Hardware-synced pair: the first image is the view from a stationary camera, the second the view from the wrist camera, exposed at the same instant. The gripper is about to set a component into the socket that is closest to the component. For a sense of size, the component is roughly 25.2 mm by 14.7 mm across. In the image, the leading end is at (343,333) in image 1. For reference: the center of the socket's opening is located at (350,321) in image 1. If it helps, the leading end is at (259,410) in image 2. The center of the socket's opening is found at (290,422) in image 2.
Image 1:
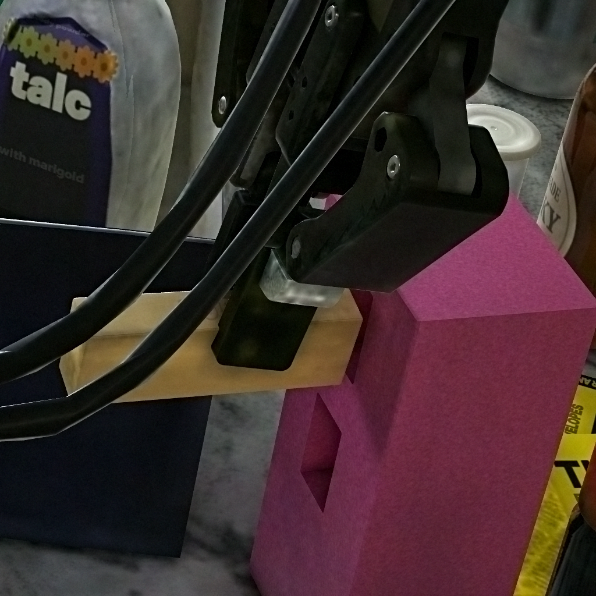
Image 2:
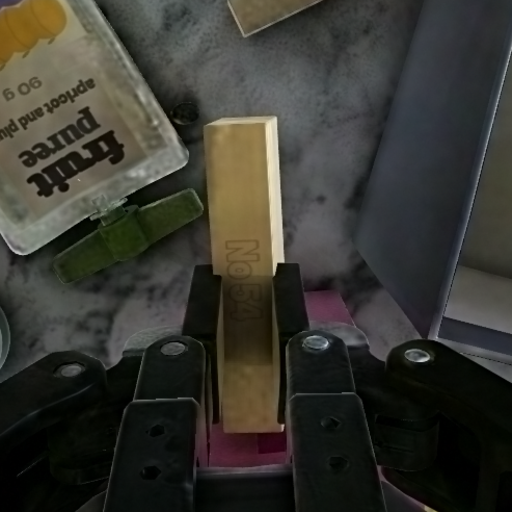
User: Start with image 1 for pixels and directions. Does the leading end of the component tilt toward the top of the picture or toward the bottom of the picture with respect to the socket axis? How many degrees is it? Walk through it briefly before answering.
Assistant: Leading end at (343,333)
50 mm back along its center line: (166,345)
If it were straight, that would be at (167,347)
The difference has a component of 1.5 px toward the top of the picture
At about 3.86 px/mm, that's 1.5 / 3.86 = 0.4 mm
Its back end leans asin(0.4 / 50) = 0° that way
=> 0 degrees
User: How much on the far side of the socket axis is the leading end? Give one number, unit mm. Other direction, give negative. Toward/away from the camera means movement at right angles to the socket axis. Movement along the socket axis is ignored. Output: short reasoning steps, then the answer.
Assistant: Image 1: leading end at (343,333), socket at (350,321)
Image 2: leading end at (259,410), socket at (290,422)
Let g be the gap along the axis, d the offset away from image 1's camera, and s the offset downward in image 1
s ≈ 3.1 mm
In image 1 it looks 2.0 mm out along the axis: 0.92 g + 0.4 d = 2.0
In image 2 it looks -8.0 mm across the axis (right is positive): 0.76 d - 0.65 s = -8.0
Solving: g = 5.6 mm, d = -7.9 mm
=> -7.9
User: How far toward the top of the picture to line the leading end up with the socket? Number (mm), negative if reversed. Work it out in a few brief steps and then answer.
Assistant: Leading end at (343,333), socket at (350,321)
Gap along the axis ≈ 5.6 mm
Pushed straight in, it lands at (362,331)
Its miss has a component of 11.3 px toward the bottom of the picture
Scale that way ≈ 3.69 px/mm
Offset = 11.3 / 3.69 = 3.1 mm
=> 3.1
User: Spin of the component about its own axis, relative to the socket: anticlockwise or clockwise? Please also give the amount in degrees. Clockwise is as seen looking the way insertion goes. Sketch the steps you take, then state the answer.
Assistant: Across its leading end, its midline runs from (335,314) to (352,352)
Matched to the socket, that would run from (334,317) to (353,349)
So it's rolled about 9° clockwise
=> 9 degrees clockwise
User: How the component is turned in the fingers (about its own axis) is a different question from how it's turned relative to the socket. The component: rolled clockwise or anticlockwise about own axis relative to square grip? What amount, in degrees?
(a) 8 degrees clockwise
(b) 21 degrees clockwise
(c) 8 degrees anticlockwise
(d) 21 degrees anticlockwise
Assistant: a
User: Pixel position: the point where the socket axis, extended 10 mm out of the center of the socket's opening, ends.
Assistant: (316,324)
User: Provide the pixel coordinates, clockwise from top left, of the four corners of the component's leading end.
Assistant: (346,280), (364,319), (341,385), (324,346)
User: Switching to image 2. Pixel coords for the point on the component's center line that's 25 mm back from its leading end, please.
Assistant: (253,318)
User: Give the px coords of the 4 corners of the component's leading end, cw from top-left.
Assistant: (238,390), (291,389), (283,433), (223,434)
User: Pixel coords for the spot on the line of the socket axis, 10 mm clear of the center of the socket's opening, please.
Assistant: (288,387)
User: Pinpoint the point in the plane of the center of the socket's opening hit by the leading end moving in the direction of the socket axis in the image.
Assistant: (260,430)
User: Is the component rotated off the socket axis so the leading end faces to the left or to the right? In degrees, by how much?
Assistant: 1 degree left
